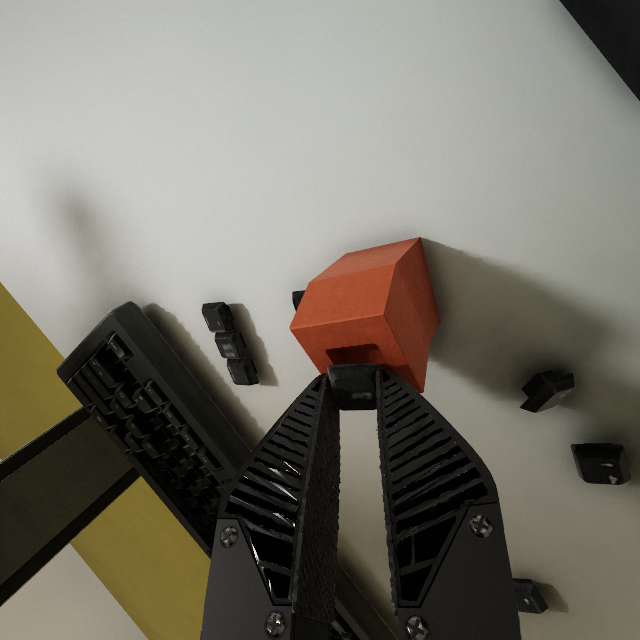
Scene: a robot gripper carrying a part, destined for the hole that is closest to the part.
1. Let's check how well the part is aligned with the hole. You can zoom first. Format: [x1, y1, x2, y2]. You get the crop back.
[280, 290, 430, 440]
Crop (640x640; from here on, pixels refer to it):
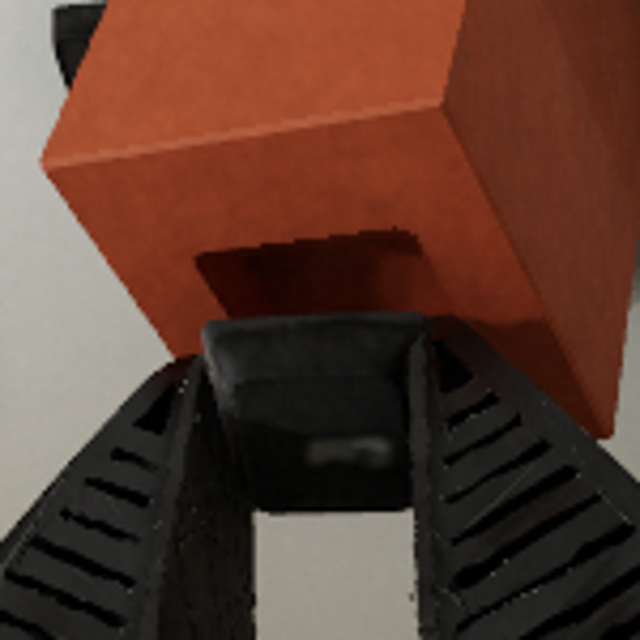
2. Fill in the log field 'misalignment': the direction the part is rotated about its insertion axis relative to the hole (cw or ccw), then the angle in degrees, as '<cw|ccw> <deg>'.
cw 14
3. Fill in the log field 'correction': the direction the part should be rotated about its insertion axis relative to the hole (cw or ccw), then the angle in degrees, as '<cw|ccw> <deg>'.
ccw 14
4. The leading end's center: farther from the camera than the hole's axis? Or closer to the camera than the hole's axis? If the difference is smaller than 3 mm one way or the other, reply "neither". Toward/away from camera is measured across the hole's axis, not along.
neither
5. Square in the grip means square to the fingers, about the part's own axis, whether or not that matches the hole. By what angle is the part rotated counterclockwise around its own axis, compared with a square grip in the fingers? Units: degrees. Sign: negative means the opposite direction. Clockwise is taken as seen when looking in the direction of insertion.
-9
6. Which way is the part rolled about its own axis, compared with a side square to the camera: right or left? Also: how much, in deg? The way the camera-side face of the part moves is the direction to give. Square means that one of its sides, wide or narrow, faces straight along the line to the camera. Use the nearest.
Left, 13 deg
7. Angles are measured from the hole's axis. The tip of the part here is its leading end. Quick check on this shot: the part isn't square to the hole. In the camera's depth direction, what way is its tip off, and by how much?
Away from the camera, 14°
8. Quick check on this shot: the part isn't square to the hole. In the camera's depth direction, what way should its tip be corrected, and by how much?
Toward the camera, 14°
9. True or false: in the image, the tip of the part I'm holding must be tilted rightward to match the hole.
True
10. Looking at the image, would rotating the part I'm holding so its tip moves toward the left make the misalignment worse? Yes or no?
Yes
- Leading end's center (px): x=333, y=361
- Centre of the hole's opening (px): x=343, y=320
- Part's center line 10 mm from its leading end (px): x=323, y=445
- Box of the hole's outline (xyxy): [187, 226, 498, 403]
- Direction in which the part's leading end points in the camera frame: [0.16, -0.53, 0.83]
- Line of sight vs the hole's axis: 53 deg
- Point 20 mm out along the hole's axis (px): x=291, y=524
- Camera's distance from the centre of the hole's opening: 15.1 cm
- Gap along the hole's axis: 4 mm
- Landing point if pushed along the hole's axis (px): x=343, y=324
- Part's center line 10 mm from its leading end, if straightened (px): x=307, y=462
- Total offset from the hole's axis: 0 mm
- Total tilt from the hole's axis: 15 deg
